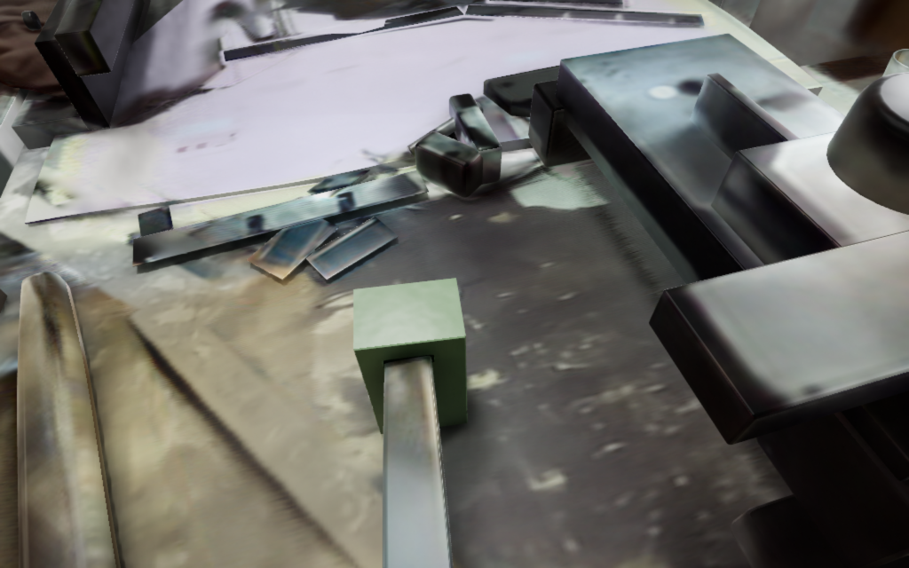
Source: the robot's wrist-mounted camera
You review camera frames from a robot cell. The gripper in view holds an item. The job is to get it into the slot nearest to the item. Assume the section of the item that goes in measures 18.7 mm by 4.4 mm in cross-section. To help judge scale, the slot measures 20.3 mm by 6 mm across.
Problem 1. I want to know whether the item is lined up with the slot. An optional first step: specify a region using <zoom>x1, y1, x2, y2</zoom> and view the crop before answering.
<zoom>330, 260, 540, 470</zoom>
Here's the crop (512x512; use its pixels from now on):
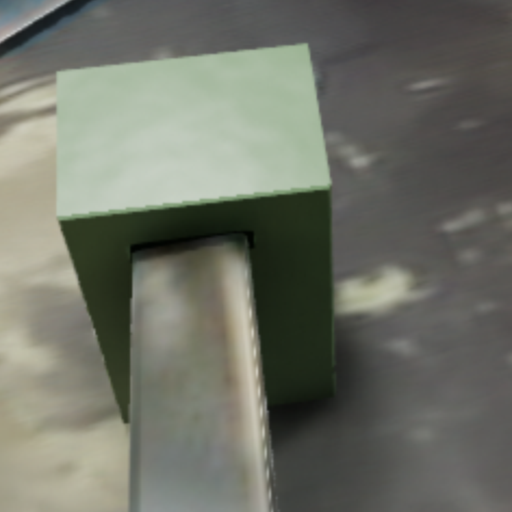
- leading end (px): (190, 249)
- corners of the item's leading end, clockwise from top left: (130, 251), (244, 231), (250, 248), (137, 267)
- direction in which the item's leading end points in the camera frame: [-0.10, -0.69, 0.72]
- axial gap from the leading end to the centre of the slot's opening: 2 mm
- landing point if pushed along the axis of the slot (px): (190, 241)
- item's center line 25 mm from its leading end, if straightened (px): (202, 397)
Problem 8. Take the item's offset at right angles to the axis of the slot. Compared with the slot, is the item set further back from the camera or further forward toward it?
Further forward
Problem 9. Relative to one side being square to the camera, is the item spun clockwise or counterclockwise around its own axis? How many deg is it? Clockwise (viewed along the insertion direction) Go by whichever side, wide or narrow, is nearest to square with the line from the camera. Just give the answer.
counterclockwise, 10.7 degrees
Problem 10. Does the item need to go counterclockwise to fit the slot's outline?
No
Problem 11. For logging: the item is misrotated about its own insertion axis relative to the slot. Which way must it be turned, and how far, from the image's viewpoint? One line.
clockwise 6.5 degrees
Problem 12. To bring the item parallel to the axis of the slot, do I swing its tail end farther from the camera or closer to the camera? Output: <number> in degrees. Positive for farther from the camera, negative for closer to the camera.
5.6
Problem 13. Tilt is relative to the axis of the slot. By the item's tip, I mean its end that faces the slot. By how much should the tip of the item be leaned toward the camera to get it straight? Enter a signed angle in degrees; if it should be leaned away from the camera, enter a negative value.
5.6°
